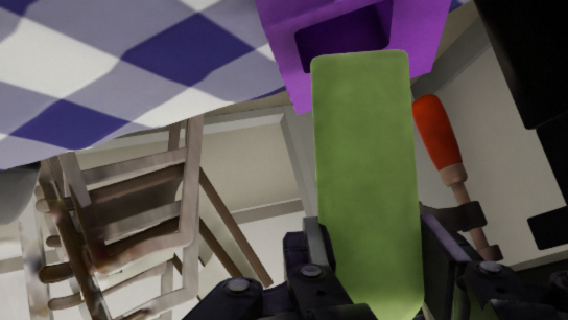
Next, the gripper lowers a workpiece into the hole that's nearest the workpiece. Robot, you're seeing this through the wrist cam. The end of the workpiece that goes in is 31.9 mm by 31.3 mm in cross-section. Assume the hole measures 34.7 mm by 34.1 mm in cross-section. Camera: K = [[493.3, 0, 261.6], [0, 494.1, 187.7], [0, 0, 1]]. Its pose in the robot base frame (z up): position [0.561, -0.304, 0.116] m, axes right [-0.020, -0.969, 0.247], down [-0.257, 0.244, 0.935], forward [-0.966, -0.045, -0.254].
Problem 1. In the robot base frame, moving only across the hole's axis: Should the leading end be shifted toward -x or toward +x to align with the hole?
-x

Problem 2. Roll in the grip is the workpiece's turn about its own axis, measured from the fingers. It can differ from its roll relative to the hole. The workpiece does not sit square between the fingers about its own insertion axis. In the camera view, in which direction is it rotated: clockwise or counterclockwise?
Counterclockwise

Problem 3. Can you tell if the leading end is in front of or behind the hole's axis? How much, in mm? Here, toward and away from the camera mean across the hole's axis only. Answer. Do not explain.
1.8 mm in front

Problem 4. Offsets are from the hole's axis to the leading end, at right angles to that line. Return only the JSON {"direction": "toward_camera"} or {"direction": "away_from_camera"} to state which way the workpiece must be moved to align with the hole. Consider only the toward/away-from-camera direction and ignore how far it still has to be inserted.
{"direction": "away_from_camera"}

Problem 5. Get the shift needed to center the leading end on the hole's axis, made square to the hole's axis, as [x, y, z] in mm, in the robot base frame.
[-1.9, 0.1, 0.0]

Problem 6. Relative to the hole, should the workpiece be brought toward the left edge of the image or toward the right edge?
It should be brought toward the left edge.

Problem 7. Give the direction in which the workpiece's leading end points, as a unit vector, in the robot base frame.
[0.17, -0.20, -0.96]

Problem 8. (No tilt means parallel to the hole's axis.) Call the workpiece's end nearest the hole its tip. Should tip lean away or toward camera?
away

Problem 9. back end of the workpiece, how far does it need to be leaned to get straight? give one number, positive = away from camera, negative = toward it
-6°

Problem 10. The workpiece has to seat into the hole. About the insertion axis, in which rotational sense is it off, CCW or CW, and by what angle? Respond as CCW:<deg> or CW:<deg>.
CW:4

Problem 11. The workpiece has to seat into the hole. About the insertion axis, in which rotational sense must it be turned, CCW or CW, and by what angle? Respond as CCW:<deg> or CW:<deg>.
CCW:4

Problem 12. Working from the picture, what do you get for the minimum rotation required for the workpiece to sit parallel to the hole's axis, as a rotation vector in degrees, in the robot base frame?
[12, 10, 0]

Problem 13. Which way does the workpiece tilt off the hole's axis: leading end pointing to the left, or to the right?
Right

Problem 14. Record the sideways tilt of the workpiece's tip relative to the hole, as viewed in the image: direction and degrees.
Right, 14°

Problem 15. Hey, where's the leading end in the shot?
x=355, y=65

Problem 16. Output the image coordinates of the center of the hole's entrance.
x=344, y=39

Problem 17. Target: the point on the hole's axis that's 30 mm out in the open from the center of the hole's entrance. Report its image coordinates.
x=369, y=113

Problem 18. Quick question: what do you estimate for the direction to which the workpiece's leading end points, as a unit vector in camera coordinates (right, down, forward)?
[-0.04, -1.00, 0.09]

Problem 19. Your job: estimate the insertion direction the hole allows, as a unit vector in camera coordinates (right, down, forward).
[-0.25, -0.94, 0.25]

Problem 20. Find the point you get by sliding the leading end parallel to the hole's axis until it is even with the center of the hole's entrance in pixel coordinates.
x=345, y=36

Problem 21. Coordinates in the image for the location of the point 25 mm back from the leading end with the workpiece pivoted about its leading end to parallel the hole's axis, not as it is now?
x=376, y=128
